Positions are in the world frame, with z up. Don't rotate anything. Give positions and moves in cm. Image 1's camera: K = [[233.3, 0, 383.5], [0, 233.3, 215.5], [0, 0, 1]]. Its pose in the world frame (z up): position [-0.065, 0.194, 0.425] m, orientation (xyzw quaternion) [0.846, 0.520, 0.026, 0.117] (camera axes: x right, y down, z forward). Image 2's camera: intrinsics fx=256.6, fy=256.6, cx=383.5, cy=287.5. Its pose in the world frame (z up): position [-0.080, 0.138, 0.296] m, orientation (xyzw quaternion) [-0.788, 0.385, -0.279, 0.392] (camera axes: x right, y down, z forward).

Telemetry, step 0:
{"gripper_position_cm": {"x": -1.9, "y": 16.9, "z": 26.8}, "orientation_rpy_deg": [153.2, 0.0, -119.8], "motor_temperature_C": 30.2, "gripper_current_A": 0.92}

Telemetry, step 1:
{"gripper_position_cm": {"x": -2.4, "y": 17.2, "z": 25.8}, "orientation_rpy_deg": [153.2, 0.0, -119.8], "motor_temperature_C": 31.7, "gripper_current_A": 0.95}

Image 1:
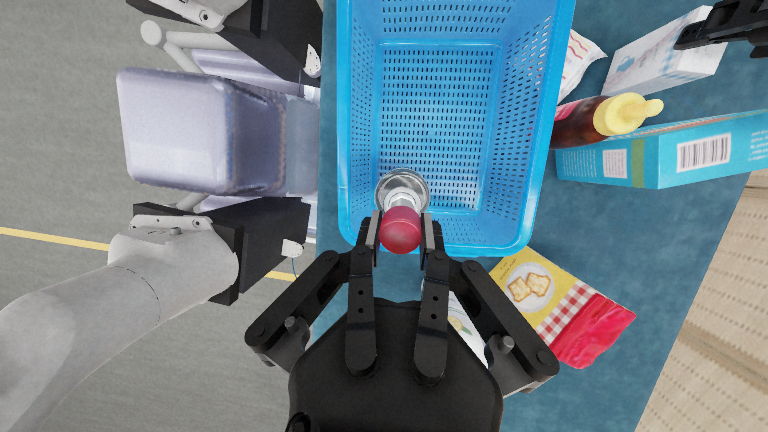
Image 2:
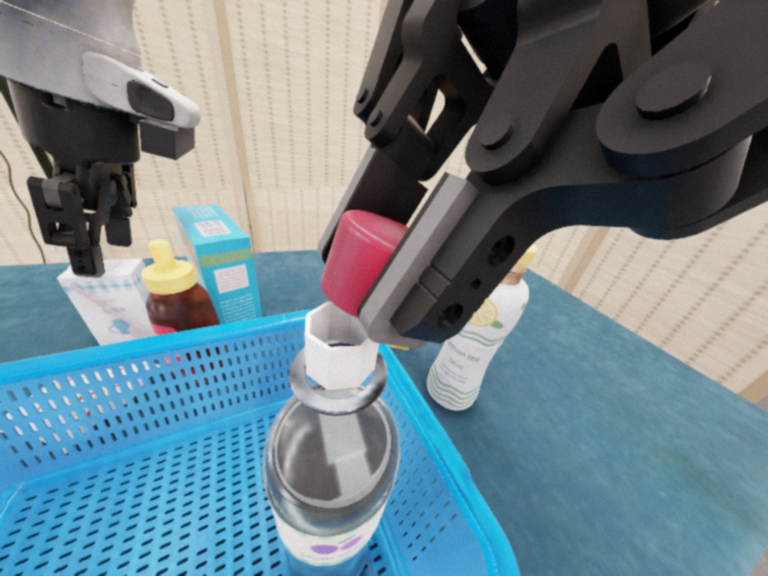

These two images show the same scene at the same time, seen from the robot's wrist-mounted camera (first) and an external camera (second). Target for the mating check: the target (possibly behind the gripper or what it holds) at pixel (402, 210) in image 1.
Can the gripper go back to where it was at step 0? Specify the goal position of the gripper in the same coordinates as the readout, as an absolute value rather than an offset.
{"x": -1.9, "y": 16.9, "z": 26.8}

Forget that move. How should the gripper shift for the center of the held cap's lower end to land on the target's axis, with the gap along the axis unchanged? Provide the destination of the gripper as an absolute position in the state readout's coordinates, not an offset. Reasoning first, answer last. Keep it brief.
Now at {"x": -2.4, "y": 17.2, "z": 25.8}
Move by {"x": -0.6, "y": 0.4, "z": 0.0}
x: -2.4 - 0.6 = -3.0
y: 17.2 + 0.4 = 17.6
z: 25.8 + 0.0 = 25.8
Answer: {"x": -3.0, "y": 17.6, "z": 25.8}

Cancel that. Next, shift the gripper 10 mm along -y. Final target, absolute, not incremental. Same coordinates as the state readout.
{"x": -2.4, "y": 16.2, "z": 25.8}

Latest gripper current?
0.95 A
